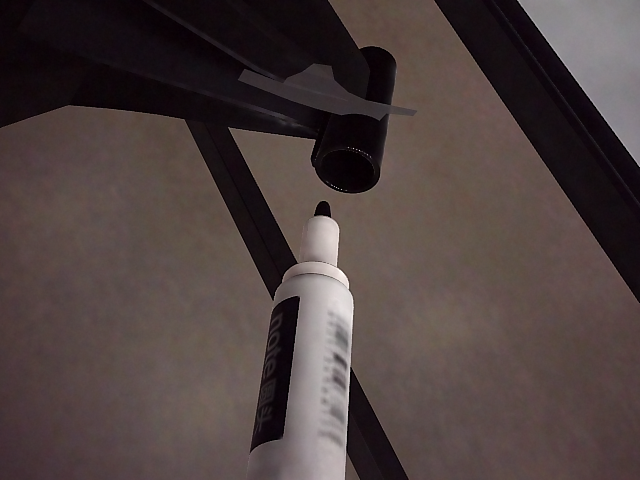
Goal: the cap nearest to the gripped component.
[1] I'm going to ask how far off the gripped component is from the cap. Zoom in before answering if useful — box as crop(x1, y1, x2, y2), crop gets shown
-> crop(220, 100, 450, 330)
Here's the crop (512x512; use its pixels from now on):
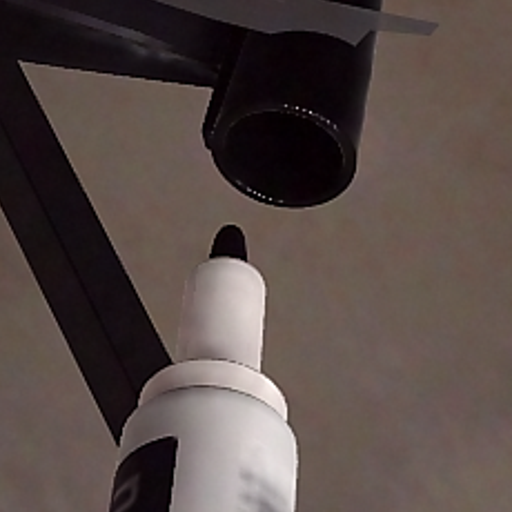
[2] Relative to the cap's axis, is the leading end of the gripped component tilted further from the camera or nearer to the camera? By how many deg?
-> 7 degrees further
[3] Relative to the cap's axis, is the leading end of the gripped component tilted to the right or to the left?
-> left
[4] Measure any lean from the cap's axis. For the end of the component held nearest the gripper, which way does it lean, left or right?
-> right
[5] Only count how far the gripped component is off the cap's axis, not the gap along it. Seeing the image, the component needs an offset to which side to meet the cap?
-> The right
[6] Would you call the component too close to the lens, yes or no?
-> No
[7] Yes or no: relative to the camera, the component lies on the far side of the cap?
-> Yes
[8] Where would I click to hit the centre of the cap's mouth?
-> (282, 158)
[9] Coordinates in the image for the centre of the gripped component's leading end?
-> (231, 228)
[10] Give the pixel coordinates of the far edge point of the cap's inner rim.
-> (271, 198)
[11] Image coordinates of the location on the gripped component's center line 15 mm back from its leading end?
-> (219, 342)
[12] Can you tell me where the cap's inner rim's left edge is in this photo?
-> (223, 143)
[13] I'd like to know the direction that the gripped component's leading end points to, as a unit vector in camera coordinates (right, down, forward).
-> [0.07, -0.71, 0.70]
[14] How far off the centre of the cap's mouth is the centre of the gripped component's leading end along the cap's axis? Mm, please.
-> 7 mm
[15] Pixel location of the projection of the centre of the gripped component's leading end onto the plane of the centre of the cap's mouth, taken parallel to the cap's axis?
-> (245, 174)
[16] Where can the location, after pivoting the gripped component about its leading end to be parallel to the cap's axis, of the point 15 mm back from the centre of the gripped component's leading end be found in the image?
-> (198, 350)
